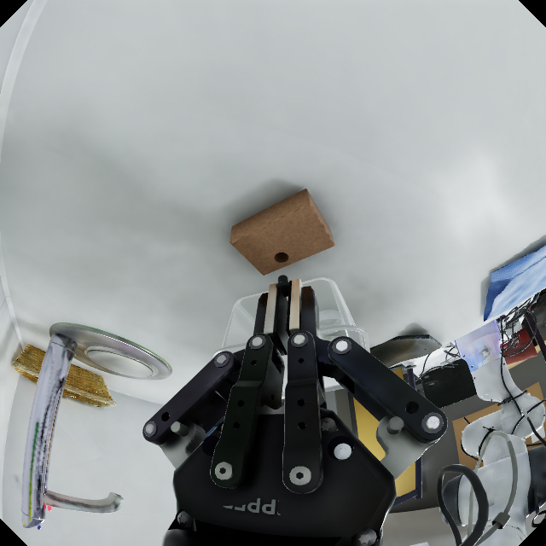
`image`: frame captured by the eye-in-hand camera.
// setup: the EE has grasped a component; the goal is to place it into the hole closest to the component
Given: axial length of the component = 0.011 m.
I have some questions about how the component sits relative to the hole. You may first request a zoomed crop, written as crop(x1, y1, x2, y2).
crop(240, 220, 340, 320)
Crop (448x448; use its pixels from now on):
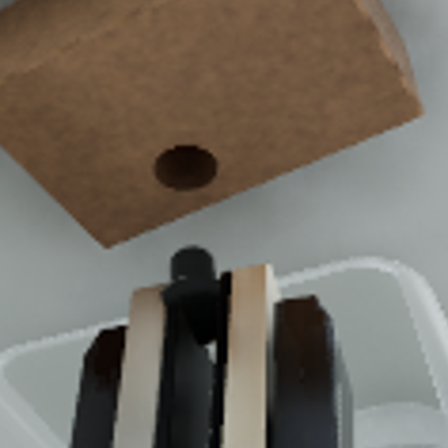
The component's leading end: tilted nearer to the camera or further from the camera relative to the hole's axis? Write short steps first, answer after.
Leading end at [191, 259]
10 mm back along its center line: [197, 314]
If it were straight, that would be at [195, 321]
The difference has a component of 6.0 px nearer to the camera
At about 4.64 px/mm, that's 6.0 / 4.64 = 1.3 mm
Its rear end leans asin(1.3 / 10) = 7° that way, so its leading end points further from the camera
Final answer: further
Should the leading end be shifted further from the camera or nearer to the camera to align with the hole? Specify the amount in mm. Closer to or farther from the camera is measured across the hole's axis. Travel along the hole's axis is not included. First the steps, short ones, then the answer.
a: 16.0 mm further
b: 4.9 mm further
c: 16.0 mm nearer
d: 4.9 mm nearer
Leading end at [191, 259], hole at [185, 168]
Gap along the axis ≈ 11.8 mm
Pushed straight in, it lands at [186, 192]
Its miss has a component of 24.1 px further from the camera
Scale that way ≈ 4.96 px/mm
Offset = 24.1 / 4.96 = 4.9 mm
Final answer: d
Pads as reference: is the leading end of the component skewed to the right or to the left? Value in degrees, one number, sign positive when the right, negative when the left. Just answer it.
-6
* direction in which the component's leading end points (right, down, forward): [-0.05, -0.68, 0.74]
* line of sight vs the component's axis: 44 deg
